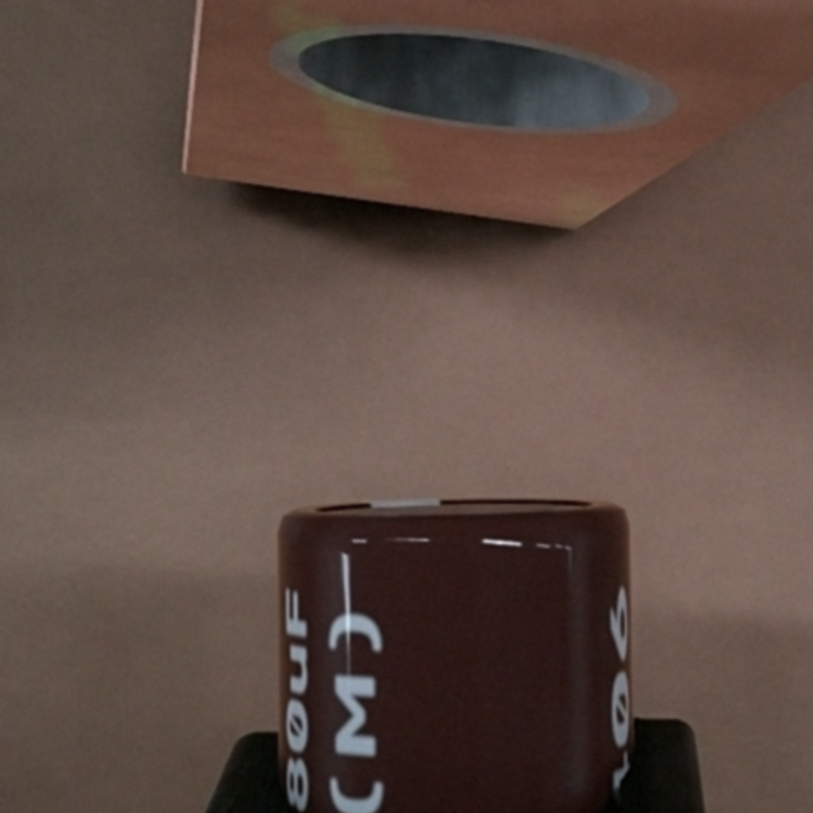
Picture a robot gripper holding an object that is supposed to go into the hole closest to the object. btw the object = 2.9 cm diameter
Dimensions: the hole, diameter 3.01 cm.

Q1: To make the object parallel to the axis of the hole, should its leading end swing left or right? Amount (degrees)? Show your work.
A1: Leading end at (454, 505)
20 mm back along its center line: (457, 750)
If it were straight, that would be at (426, 751)
The difference has a component of 30.8 px right
At about 12.26 px/mm, that's 30.8 / 12.26 = 2.5 mm
Its back end leans asin(2.5 / 20) = 7° that way, so its leading end points left
Final answer: Right, 7°

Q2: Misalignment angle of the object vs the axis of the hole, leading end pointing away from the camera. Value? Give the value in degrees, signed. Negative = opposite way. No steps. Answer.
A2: -4

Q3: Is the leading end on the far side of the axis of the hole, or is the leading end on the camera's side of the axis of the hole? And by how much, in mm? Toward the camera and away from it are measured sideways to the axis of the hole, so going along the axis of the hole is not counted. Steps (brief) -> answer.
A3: Leading end at (454, 505), hole at (474, 84)
Gap along the axis ≈ 35.7 mm
Pushed straight in, it lands at (501, 87)
Its miss has a component of 1.1 px towards the camera
Scale that way ≈ 2.78 px/mm
Offset = 1.1 / 2.78 = 0.4 mm
Final answer: Camera's side, 0.4 mm

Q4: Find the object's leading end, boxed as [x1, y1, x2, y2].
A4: [278, 496, 628, 515]

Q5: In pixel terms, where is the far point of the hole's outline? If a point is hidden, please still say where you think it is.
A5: (470, 122)

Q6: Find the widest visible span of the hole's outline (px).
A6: 354 px

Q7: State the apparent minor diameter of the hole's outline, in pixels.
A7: 84 px

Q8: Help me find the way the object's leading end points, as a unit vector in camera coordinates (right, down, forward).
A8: [-0.02, -1.00, 0.07]

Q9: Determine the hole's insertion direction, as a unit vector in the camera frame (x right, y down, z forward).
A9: [0.10, -0.98, 0.14]

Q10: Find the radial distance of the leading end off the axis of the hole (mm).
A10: 2.4 mm
